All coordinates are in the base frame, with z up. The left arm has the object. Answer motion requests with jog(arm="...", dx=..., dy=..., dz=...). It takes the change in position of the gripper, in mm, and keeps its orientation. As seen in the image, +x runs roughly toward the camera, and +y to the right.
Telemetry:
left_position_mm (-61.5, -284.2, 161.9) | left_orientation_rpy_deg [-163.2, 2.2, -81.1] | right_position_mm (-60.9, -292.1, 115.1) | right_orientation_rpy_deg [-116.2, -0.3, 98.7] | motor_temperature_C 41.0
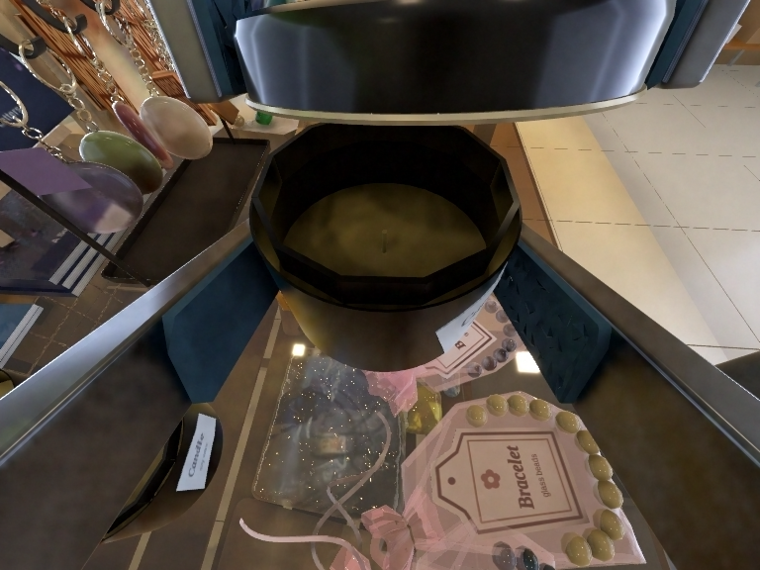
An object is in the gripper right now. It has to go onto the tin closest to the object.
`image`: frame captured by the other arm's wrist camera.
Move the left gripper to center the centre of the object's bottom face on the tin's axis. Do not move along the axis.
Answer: jog(arm="left", dx=7.6, dy=-7.1, dz=0.0)
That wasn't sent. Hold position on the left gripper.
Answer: jog(arm="left", dx=0.0, dy=0.0, dz=0.0)
